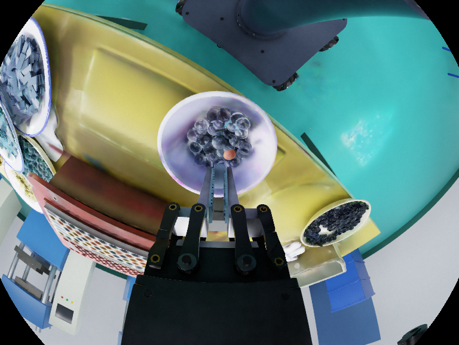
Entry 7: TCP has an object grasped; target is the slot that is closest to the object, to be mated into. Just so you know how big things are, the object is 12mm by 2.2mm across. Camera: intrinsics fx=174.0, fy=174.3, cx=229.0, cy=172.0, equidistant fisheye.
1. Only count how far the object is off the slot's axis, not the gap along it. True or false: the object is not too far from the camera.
False
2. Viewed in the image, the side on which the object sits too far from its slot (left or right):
Left
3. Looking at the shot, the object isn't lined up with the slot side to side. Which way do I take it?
Right
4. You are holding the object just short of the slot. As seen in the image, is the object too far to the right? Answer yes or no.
No
